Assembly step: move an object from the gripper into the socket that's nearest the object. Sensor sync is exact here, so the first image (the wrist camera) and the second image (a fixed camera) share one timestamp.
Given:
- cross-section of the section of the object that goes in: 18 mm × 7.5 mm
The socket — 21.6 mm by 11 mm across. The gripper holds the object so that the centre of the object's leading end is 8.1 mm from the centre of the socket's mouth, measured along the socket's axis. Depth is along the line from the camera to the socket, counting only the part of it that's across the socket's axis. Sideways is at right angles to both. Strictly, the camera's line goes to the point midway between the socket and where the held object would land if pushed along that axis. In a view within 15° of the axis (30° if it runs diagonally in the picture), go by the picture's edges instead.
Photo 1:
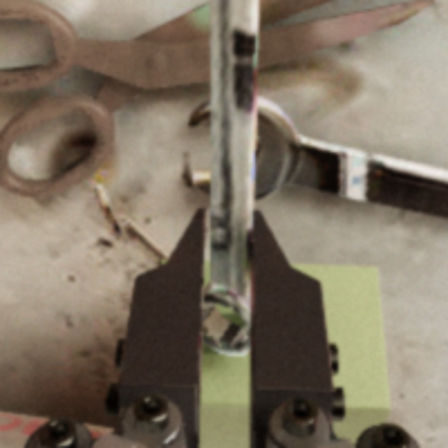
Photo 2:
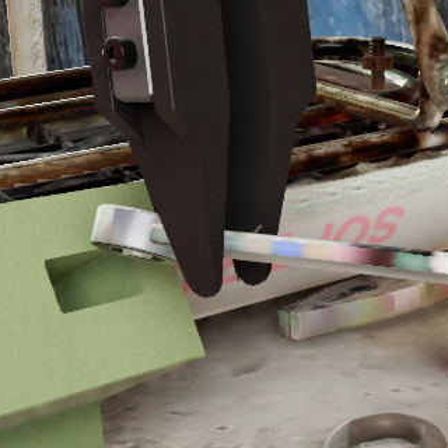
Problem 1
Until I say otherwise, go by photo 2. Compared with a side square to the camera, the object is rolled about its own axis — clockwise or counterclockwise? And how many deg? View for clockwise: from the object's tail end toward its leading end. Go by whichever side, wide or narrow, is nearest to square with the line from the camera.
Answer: clockwise, 9.0 degrees
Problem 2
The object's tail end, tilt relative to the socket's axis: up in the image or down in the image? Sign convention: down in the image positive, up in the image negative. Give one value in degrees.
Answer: 23.2
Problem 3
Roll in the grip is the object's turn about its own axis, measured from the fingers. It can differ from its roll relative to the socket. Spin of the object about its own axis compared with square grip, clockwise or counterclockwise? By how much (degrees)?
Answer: clockwise, 24.2 degrees
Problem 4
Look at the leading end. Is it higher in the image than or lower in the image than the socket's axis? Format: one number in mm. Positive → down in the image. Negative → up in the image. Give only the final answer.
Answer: -6
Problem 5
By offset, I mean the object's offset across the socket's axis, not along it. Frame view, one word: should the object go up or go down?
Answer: down
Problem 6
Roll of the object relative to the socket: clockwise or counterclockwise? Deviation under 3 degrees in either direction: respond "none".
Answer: clockwise
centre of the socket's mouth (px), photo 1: [232, 333]
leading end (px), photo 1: [229, 345]
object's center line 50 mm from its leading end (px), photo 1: [228, 164]
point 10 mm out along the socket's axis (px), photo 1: [232, 315]
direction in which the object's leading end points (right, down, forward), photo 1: [-0.01, 0.90, 0.43]
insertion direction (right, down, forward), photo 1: [-0.03, 0.65, 0.76]
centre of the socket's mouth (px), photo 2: [96, 277]
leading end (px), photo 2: [109, 232]
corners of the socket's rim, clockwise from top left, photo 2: [42, 260], [128, 242], [146, 293], [61, 314]
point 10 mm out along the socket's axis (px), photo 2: [125, 261]
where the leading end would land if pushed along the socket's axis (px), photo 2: [86, 245]
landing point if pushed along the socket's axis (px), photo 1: [230, 358]
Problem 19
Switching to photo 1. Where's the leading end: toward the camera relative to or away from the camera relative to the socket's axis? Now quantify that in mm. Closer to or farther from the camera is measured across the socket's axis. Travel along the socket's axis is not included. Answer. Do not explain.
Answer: toward, 7 mm
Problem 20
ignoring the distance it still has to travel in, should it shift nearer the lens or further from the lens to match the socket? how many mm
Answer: further from the lens, 7 mm
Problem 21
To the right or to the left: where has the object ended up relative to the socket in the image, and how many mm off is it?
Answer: To the left, 1 mm
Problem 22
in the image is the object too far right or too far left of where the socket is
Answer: too far left
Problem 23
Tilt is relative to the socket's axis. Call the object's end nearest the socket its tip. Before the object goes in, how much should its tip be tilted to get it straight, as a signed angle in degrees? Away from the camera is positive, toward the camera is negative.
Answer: +23.6°
